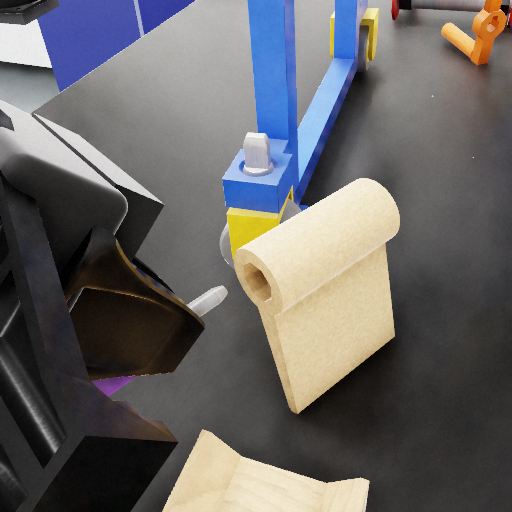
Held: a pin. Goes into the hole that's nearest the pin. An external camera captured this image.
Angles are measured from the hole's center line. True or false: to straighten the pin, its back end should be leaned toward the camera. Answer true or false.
true

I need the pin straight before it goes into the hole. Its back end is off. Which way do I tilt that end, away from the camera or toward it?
Toward the camera.

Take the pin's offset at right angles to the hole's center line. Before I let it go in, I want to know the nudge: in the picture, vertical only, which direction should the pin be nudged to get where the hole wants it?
Down

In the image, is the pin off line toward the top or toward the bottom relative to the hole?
Toward the top

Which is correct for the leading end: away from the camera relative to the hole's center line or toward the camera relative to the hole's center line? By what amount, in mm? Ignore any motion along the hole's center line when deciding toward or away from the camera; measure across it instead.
7 mm away

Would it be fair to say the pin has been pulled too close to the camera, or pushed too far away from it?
pushed

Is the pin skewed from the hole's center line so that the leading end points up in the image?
yes

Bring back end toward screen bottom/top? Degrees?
Toward screen top, 2°
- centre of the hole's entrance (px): (257, 282)
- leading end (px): (225, 289)
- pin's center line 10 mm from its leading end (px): (202, 304)
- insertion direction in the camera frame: [0.77, -0.46, 0.45]
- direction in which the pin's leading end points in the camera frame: [0.77, -0.52, 0.37]
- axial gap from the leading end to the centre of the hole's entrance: 9 mm
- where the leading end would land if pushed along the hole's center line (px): (244, 277)
